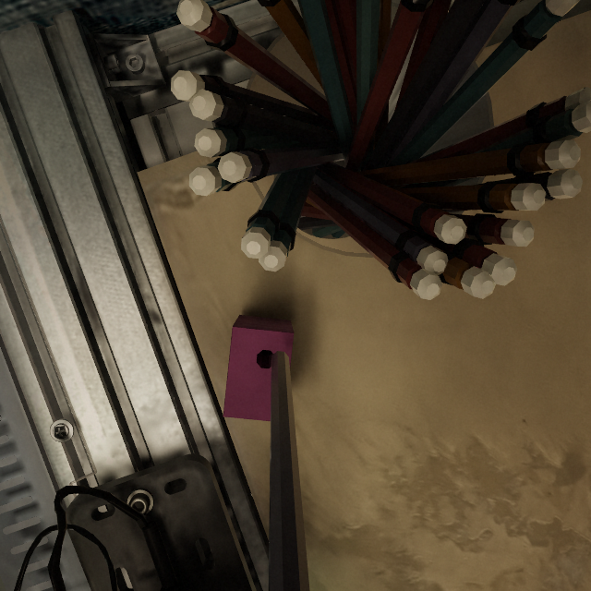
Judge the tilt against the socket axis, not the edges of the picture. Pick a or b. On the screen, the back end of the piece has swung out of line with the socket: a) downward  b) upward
a
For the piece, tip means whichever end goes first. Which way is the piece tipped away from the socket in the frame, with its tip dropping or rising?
rising
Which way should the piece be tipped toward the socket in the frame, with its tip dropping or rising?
dropping
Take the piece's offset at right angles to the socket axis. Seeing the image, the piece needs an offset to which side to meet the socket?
The left
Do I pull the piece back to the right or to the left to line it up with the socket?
left
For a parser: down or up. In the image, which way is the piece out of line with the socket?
up
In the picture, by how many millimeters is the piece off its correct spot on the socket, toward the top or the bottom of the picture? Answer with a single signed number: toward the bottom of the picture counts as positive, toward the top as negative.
-3 mm
